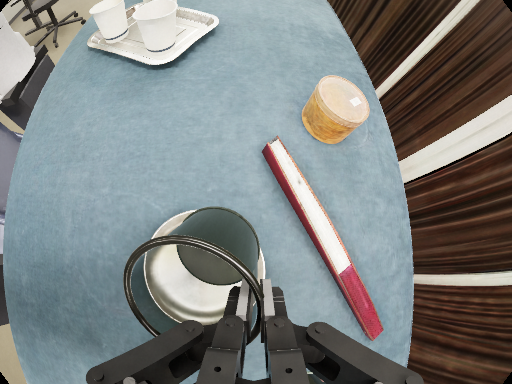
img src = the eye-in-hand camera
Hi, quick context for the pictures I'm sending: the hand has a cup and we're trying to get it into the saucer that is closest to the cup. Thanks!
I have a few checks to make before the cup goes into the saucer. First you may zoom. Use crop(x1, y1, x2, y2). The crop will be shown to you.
crop(80, 100, 320, 340)
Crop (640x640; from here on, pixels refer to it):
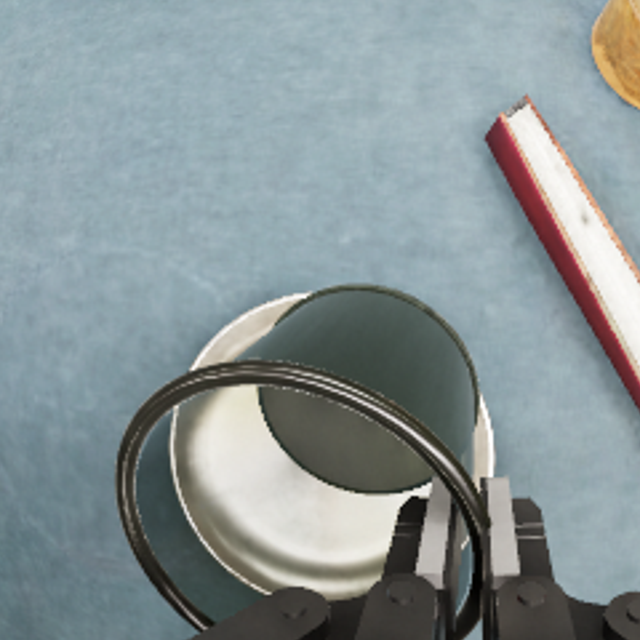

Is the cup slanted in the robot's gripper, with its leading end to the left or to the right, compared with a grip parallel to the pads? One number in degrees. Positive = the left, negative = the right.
-1

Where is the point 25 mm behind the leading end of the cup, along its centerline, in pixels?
(350, 422)

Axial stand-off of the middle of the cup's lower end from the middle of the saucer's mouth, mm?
Can't tell exactly from nearly end-on: about 8 to 33 mm. A look from the side would help.

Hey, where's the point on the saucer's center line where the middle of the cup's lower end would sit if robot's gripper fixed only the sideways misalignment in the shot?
(323, 464)

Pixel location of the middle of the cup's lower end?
(365, 393)

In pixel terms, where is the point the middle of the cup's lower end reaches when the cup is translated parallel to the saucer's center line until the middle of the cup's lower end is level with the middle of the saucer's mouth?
(365, 394)

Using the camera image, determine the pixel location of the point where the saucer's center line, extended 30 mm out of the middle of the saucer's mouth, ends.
(322, 465)

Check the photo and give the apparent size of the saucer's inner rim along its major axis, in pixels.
317

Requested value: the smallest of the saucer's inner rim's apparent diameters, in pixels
302

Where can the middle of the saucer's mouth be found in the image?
(328, 456)

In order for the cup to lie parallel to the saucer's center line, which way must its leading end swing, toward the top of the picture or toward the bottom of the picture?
Down

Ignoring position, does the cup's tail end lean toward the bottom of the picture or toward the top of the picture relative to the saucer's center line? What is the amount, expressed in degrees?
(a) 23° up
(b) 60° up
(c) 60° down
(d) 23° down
d

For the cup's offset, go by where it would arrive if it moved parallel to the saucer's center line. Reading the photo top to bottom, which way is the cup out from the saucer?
Toward the top

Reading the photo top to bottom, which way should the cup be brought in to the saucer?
Toward the bottom

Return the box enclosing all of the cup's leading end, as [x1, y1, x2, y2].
[259, 282, 479, 490]

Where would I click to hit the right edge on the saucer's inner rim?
(487, 457)

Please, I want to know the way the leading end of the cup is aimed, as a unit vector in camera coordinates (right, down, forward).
[0.04, -0.13, 0.99]

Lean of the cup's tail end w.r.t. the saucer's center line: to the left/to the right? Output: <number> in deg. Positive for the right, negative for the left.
-11
